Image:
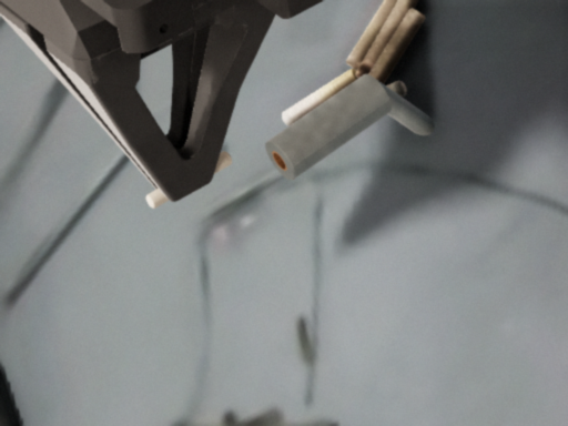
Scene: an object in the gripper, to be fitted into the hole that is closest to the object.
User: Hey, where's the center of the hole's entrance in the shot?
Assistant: (279, 161)
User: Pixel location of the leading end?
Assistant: (228, 157)
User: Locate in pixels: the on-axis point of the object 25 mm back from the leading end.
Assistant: (158, 197)
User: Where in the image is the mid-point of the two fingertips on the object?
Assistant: (185, 187)
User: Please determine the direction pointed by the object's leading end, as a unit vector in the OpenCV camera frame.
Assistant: [0.80, -0.47, 0.37]
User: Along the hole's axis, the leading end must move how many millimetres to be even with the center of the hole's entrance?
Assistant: 12.6 mm
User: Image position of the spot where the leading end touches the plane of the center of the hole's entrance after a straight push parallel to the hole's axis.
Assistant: (262, 134)
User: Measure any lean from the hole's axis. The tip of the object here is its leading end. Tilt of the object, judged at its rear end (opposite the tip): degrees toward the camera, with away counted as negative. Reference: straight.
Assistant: 4°
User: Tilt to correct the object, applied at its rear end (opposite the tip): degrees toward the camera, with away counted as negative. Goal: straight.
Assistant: -4°
